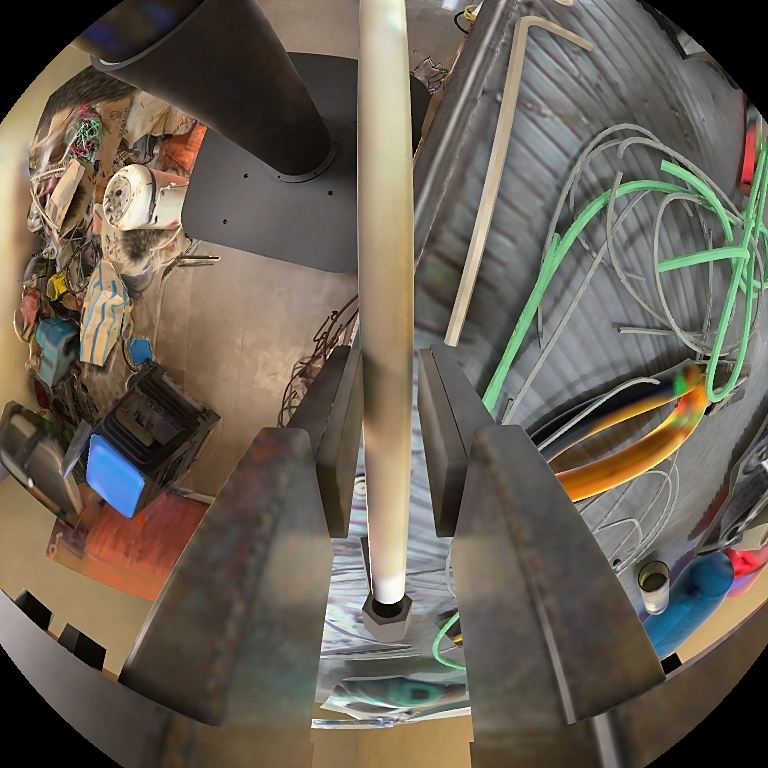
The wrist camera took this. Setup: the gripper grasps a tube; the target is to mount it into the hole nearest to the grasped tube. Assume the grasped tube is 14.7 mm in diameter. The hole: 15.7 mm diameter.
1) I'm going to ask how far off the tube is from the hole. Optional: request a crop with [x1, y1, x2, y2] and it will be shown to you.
[300, 480, 460, 640]
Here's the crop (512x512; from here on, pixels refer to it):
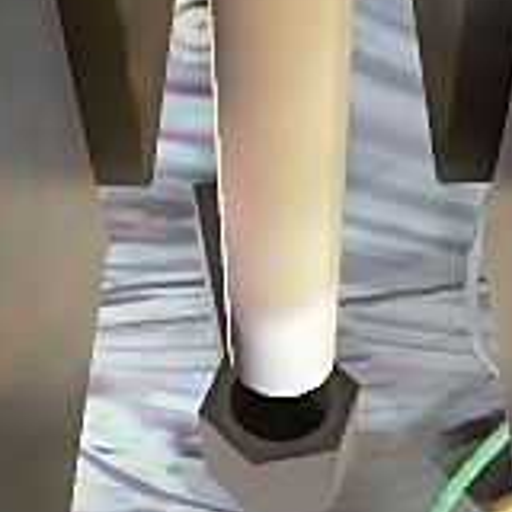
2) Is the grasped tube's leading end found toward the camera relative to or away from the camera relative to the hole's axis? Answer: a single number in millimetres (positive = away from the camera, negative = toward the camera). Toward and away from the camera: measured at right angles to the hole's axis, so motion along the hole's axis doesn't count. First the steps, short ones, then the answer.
Leading end at (282, 357), hole at (280, 399)
Gap along the axis ≈ 16.6 mm
Pushed straight in, it lands at (282, 407)
Its miss has a component of 8.1 px toward the camera
Scale that way ≈ 5.32 px/mm
Offset = 8.1 / 5.32 = 1.5 mm
=> -1.5
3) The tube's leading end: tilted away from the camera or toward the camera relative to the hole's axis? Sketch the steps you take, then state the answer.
Leading end at (282, 357)
50 mm back along its center line: (281, 113)
If it were straight, that would be at (280, 137)
The difference has a component of 24.7 px away from the camera
At about 6.45 px/mm, that's 24.7 / 6.45 = 3.8 mm
Its tail end leans asin(3.8 / 50) = 4° that way, so its leading end points toward the camera
=> toward
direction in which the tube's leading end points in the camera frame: [0.01, 0.95, 0.32]
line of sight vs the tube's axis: 34°
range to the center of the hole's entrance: 17.2 cm
